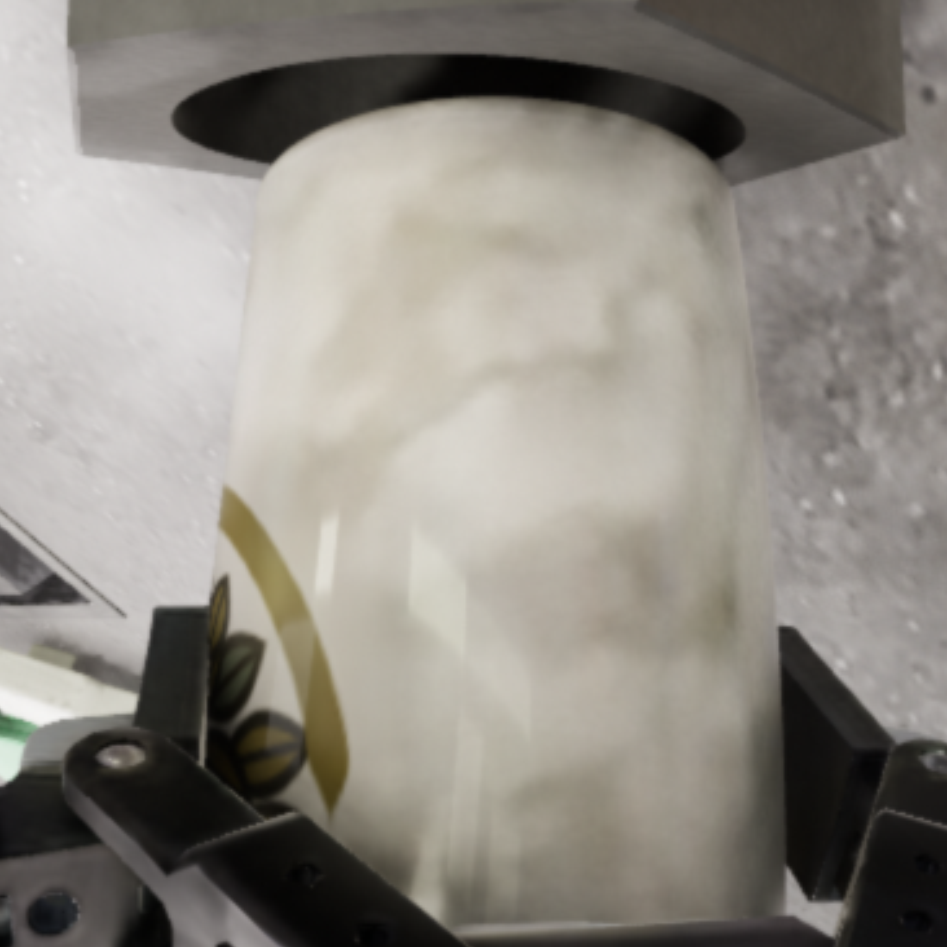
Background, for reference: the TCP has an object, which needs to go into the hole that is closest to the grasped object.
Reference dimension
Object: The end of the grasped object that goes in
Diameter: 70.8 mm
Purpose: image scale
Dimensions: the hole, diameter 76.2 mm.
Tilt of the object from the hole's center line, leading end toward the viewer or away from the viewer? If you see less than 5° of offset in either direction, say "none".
Away

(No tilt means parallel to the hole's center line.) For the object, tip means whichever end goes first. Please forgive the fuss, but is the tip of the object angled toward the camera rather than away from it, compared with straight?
No

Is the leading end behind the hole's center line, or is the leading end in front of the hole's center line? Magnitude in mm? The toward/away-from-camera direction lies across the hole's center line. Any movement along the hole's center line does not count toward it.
7.4 mm behind

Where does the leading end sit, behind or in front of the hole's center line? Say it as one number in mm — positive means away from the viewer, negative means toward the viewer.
7.4

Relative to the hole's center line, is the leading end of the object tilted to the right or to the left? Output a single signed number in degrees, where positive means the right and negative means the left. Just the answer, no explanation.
-1

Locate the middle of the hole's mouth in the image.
[458, 131]

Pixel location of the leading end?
[494, 191]

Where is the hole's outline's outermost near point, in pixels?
[453, 53]

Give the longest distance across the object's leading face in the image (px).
461

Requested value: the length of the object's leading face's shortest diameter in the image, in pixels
176

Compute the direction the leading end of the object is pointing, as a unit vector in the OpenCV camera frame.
[0.03, -1.00, 0.03]

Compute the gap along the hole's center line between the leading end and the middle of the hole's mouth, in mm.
6.9

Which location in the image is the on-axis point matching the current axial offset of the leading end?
[458, 180]

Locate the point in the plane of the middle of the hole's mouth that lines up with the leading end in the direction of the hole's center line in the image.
[495, 143]
